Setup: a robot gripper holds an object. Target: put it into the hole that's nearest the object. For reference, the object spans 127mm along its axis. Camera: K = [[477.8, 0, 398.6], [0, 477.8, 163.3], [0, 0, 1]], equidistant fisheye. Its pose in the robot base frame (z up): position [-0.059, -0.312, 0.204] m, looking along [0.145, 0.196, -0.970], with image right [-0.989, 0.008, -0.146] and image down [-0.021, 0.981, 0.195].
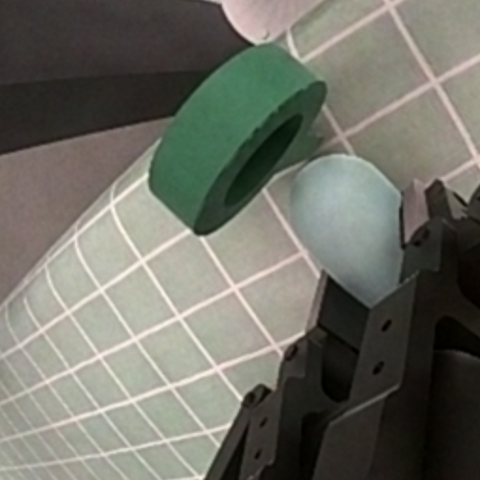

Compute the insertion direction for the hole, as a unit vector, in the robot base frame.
[0.78, -0.63, 0.00]
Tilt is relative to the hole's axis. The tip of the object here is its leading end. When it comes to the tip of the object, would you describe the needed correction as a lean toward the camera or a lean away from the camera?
Toward
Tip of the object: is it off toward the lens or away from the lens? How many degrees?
Away from the lens, 4°
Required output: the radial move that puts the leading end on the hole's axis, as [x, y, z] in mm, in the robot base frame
[3.9, 4.8, 2.6]
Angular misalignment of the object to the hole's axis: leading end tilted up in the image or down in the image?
up
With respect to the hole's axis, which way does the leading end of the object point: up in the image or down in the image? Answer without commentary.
up
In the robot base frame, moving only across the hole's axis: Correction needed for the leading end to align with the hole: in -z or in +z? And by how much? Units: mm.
2.6 mm +z
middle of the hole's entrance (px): x=264, y=161
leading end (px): x=305, y=167
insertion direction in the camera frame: [-0.77, -0.64, -0.01]
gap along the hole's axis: 11.0 mm
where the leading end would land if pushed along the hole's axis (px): x=278, y=144
